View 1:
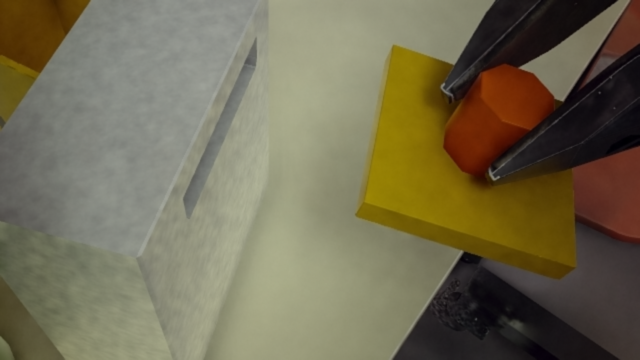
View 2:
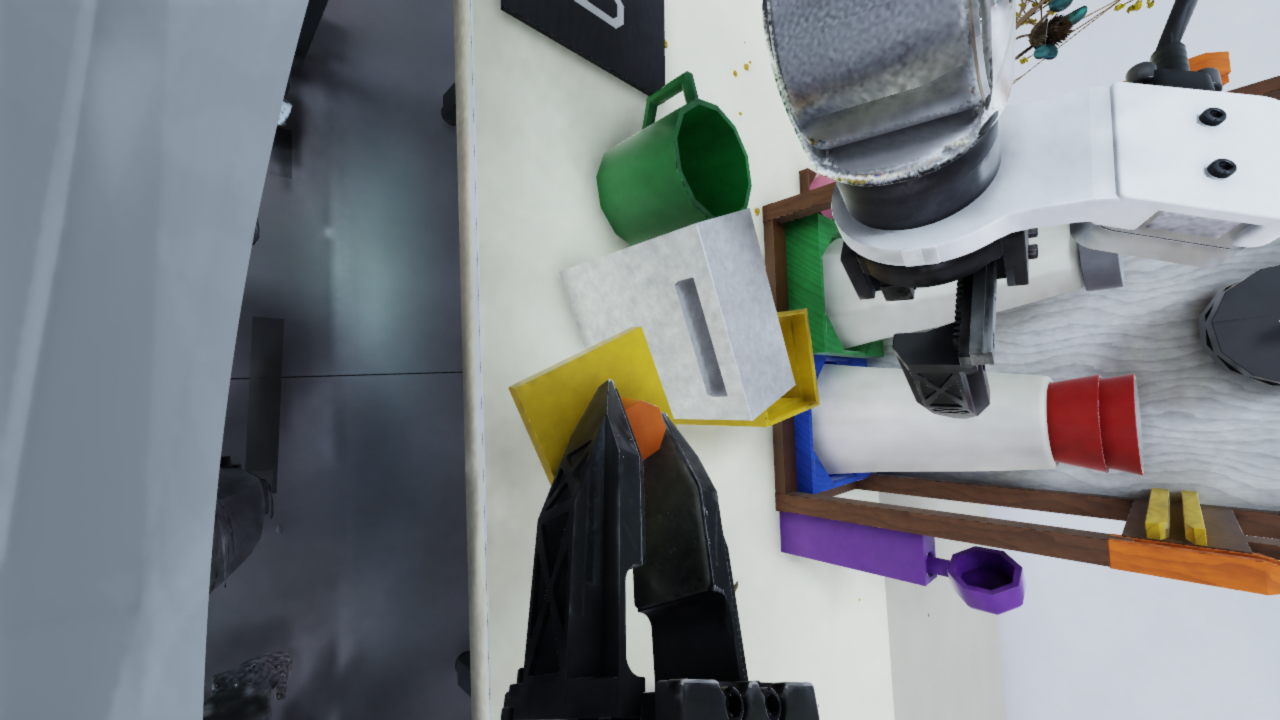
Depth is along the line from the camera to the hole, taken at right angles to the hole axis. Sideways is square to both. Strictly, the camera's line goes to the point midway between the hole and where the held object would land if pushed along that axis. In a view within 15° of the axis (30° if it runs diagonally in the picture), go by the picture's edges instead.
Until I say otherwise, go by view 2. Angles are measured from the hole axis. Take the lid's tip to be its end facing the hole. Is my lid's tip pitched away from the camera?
No.

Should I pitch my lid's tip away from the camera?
Yes.

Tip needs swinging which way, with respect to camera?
Away from the camera.

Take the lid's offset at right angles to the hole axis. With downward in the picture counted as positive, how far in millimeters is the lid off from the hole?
+7.7 mm

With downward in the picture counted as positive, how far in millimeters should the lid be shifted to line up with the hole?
-7.7 mm
